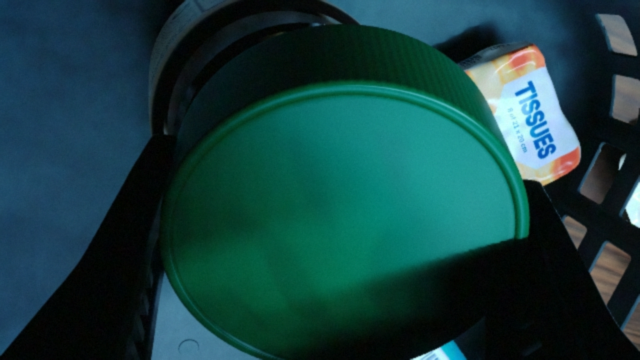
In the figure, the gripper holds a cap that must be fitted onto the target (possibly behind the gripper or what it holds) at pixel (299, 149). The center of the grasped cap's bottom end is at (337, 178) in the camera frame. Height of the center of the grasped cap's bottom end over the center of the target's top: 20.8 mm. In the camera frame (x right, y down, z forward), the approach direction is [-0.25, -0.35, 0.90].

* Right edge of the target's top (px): (417, 140)
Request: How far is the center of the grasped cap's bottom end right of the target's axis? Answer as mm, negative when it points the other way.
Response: 3.7
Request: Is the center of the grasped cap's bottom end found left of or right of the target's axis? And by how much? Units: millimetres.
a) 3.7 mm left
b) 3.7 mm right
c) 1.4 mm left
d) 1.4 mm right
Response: b
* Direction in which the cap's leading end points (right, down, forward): [-0.03, -0.56, 0.83]
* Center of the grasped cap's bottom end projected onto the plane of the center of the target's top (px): (314, 148)
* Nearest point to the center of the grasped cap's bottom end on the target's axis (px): (320, 180)
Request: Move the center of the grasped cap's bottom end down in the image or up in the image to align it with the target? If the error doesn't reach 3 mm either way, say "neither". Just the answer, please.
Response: neither
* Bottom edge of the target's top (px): (300, 261)
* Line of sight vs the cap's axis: 34°
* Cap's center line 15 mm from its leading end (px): (342, 222)
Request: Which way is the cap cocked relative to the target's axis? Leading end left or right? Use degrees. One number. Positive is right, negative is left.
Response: 12
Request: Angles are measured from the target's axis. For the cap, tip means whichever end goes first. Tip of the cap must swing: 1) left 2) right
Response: 1
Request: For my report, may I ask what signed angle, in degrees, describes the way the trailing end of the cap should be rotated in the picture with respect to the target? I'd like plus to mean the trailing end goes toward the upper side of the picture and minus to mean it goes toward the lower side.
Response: +13°
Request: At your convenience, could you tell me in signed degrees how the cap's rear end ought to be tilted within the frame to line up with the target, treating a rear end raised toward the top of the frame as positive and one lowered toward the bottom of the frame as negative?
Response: +13°
